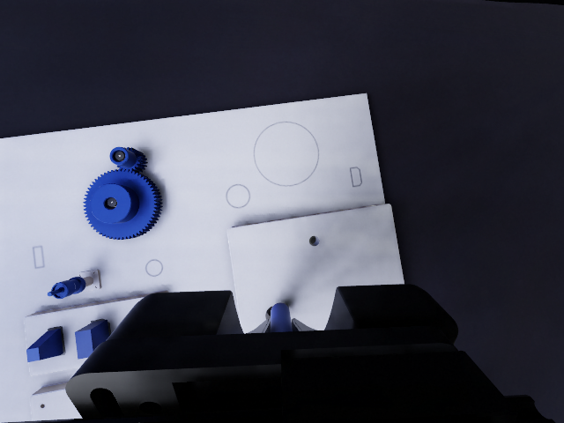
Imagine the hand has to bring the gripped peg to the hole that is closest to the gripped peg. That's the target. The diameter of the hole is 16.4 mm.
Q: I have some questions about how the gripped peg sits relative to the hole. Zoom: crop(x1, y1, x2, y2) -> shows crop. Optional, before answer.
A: crop(240, 260, 340, 360)
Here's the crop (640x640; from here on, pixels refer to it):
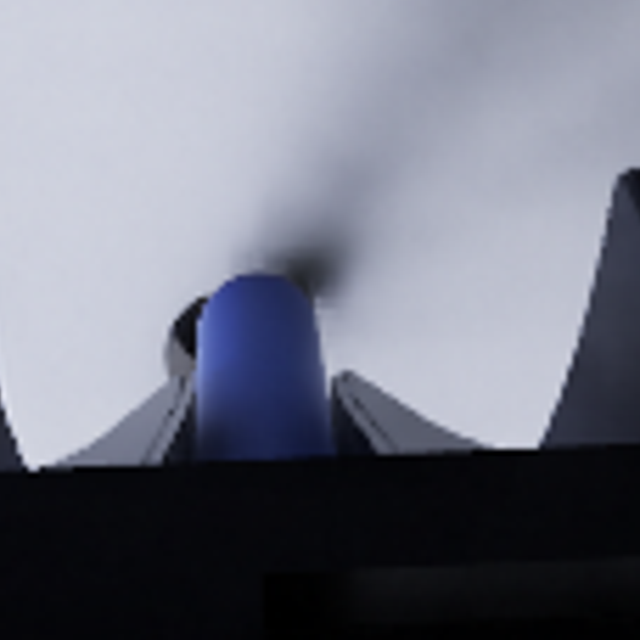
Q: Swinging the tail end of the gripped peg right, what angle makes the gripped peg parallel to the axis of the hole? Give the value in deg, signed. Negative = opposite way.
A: 0.6
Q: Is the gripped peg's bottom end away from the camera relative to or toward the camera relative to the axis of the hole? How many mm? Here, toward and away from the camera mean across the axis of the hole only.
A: toward, 6.0 mm
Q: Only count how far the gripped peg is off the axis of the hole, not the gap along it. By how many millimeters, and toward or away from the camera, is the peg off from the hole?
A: 6.0 mm toward the camera.
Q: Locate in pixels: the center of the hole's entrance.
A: (227, 354)
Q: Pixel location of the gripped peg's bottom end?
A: (258, 331)
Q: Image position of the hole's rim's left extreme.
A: (164, 358)
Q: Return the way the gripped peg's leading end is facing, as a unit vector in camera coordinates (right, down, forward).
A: [-0.03, 0.04, 1.00]
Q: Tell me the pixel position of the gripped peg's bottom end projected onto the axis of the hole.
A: (227, 380)
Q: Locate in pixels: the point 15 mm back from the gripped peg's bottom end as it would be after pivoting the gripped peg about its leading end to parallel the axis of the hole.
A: (262, 389)
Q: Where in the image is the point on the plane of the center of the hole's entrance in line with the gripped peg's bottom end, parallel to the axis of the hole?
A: (256, 307)
